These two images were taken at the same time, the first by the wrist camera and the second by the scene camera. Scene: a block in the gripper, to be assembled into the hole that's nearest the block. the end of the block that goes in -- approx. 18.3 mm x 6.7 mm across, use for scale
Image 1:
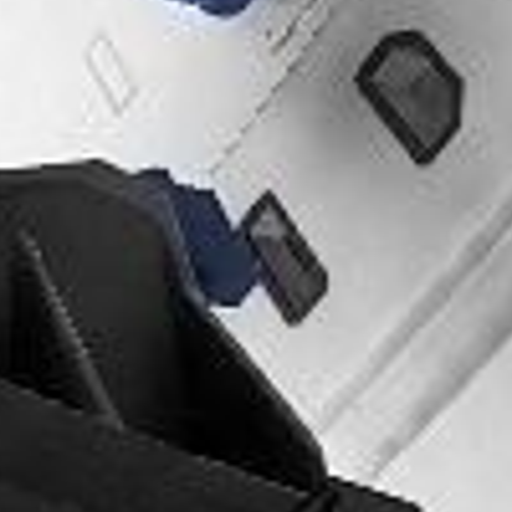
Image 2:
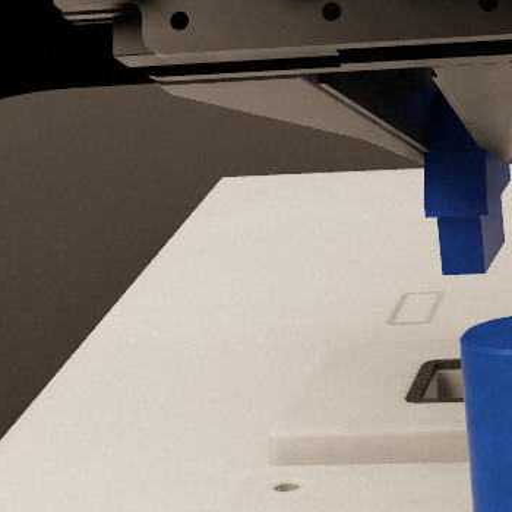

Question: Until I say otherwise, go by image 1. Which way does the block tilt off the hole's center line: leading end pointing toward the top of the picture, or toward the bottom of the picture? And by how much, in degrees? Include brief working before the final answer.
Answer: Leading end at (224, 248)
10 mm back along its center line: (174, 241)
If it were straight, that would be at (174, 240)
The difference has a component of 1.3 px toward the bottom of the picture
At about 6.86 px/mm, that's 1.3 / 6.86 = 0.2 mm
Its back end leans asin(0.2 / 10) = 1° that way, so its leading end points toward the top of the picture
Answer: Up, 1°
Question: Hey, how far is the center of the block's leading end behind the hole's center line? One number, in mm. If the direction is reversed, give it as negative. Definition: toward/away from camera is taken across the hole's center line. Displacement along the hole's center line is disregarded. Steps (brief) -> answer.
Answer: Image 1: leading end at (224, 248), hole at (279, 257)
Image 2: leading end at (474, 258), hole at (450, 380)
Let g be the gap along the axis, d the offset away from image 1's camera, and s the offset downward in image 1
s ≈ -0.2 mm
In image 1 it looks 8.4 mm out along the axis: 0.7 g + 0.71 d = 8.4
In image 2 it looks 18.6 mm out along the axis: 0.96 g + 0.25 d - 0.15 s = 18.6
Solving: g = 21.9 mm, d = -9.7 mm
Answer: -9.7
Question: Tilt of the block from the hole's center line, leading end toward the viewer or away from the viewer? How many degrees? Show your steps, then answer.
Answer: Leading end at (224, 248)
10 mm back along its center line: (174, 241)
If it were straight, that would be at (174, 240)
The difference has a component of 0.2 px toward the viewer
At about 4.5 px/mm, that's 0.2 / 4.5 = 0.0 mm
Its back end leans asin(0.0 / 10) = 0° that way
Answer: 0°
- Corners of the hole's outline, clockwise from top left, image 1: (266, 201), (319, 283), (293, 314), (242, 232)
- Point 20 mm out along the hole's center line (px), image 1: (191, 243)
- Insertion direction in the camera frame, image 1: [0.73, 0.24, 0.63]
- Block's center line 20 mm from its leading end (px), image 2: (463, 132)
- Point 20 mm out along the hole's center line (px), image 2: (440, 259)
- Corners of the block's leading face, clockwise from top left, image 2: (463, 242), (505, 241), (485, 273), (442, 275)
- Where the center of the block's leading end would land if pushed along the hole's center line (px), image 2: (484, 392)
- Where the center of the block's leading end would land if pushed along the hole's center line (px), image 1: (322, 262)
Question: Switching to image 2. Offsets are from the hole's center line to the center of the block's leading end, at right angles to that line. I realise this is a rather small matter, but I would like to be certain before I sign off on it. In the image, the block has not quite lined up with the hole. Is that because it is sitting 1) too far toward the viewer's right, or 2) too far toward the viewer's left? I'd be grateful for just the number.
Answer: 1
